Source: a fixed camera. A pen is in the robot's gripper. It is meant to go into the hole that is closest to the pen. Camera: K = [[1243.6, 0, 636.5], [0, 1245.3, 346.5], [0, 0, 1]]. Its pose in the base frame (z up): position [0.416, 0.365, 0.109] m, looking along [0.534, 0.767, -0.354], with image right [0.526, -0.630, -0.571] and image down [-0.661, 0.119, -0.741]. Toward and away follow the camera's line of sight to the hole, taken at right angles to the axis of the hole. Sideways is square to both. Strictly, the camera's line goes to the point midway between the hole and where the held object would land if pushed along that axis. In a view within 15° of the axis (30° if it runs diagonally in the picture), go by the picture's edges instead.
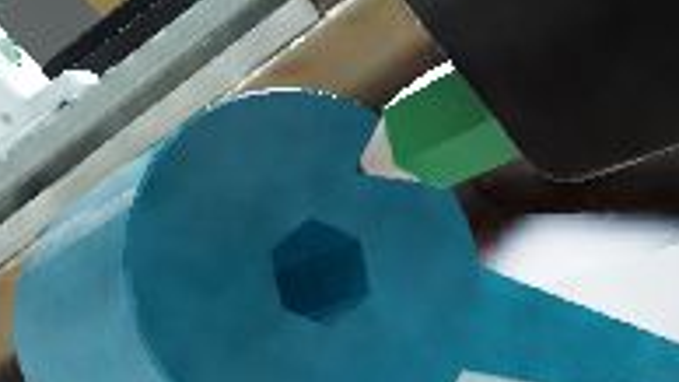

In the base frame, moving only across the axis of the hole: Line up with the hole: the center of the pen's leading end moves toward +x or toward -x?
-x

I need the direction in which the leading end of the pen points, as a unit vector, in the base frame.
[0.00, 1.00, 0.00]

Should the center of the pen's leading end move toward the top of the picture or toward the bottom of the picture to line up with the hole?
Down

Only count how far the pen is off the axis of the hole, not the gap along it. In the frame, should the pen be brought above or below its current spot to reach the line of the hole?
Below

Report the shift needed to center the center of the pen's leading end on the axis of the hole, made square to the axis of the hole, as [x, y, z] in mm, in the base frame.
[-4.4, 0.0, -5.0]

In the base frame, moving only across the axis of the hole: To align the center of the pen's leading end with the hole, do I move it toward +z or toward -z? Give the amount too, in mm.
-z, 5.0 mm
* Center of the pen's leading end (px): (356, 170)
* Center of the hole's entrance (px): (321, 272)
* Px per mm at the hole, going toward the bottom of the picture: 12.7
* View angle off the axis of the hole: 27°
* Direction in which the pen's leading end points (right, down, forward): [-0.63, 0.12, 0.77]
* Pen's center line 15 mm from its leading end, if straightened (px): (458, 119)
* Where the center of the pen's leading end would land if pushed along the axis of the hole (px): (316, 190)
